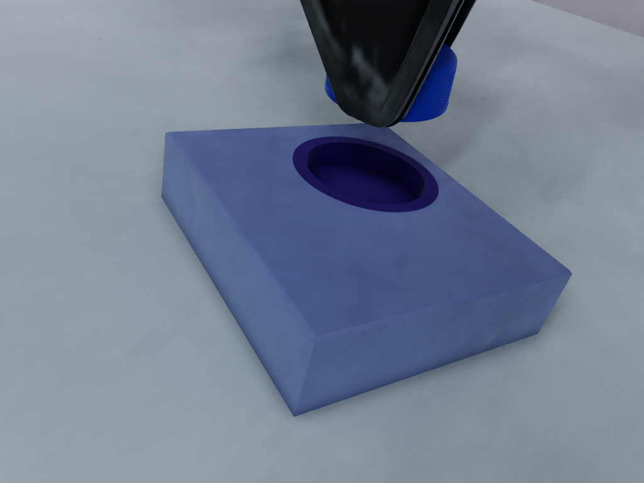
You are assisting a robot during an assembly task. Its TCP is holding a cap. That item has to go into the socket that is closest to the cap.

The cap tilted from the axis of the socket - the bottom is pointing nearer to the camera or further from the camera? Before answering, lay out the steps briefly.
If it were straight, the cap would be seen about 71° from end-on
It's seen about 69° from end-on
Its back end leans 71 - 69 = 2° nearer to the camera, so its bottom points further from the camera
Answer: Further

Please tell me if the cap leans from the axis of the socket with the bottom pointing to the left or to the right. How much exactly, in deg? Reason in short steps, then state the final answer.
Bottom at (385, 95)
10 mm back along its center line: (393, 55)
If it were straight, that would be at (397, 55)
The difference has a component of 3.6 px to the left
At about 4.22 px/mm, that's 3.6 / 4.22 = 0.9 mm
Its back end leans asin(0.9 / 10) = 5° that way, so its bottom points to the right
Answer: Right, 5°

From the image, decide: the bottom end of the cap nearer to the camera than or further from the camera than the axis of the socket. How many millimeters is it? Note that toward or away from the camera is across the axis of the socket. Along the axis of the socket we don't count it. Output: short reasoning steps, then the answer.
Bottom at (385, 95), socket at (366, 170)
Gap along the axis ≈ 22.6 mm
Pushed straight in, it lands at (363, 174)
Its miss has a component of 4.5 px nearer to the camera
Scale that way ≈ 1.65 px/mm
Offset = 4.5 / 1.65 = 2.7 mm
Answer: Nearer, 2.7 mm
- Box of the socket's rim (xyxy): [306, 142, 425, 204]
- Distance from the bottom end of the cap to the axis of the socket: 2.7 mm
